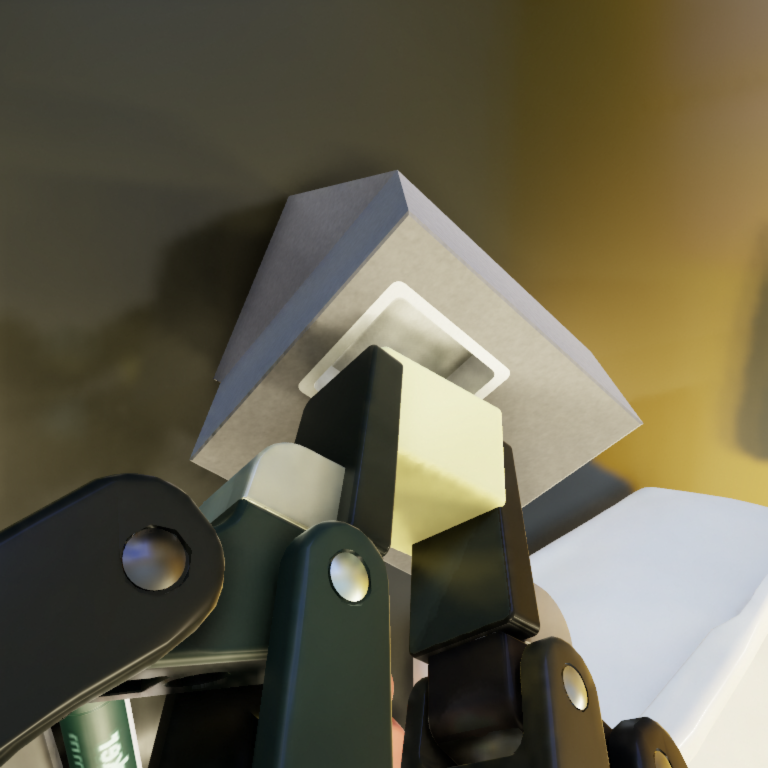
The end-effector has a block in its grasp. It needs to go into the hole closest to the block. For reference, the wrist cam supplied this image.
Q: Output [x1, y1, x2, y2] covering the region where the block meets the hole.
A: [280, 210, 600, 530]
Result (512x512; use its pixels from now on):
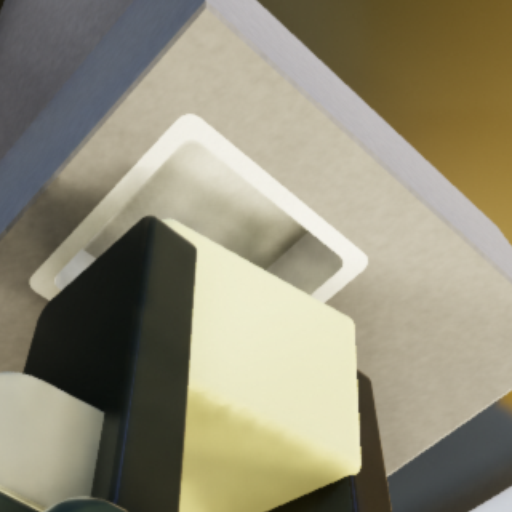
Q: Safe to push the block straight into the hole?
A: Not yet. Tilt the block's tail end 11° right and 9° to the near side, pivoting on its leading end. Twist it 9° clockwise, as seen from its tail end. Move the block 2.9 mm to the near side. Then push it straight in.
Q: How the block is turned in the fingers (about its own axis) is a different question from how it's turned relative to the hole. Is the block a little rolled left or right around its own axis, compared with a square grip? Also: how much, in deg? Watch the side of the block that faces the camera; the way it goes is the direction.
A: 9° left
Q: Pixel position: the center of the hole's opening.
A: [198, 272]
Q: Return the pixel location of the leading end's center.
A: [202, 326]
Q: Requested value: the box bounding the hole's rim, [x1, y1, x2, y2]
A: [49, 134, 348, 384]
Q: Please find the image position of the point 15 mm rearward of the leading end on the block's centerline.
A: [190, 423]
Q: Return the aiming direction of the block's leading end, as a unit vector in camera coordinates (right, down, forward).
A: [0.13, -0.70, 0.70]
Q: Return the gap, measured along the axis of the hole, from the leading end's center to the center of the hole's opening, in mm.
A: 8.0
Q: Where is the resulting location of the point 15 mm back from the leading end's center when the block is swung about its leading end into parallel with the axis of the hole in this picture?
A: [212, 408]
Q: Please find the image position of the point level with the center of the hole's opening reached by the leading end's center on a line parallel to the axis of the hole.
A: [198, 290]
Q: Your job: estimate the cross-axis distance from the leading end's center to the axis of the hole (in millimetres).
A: 2.9
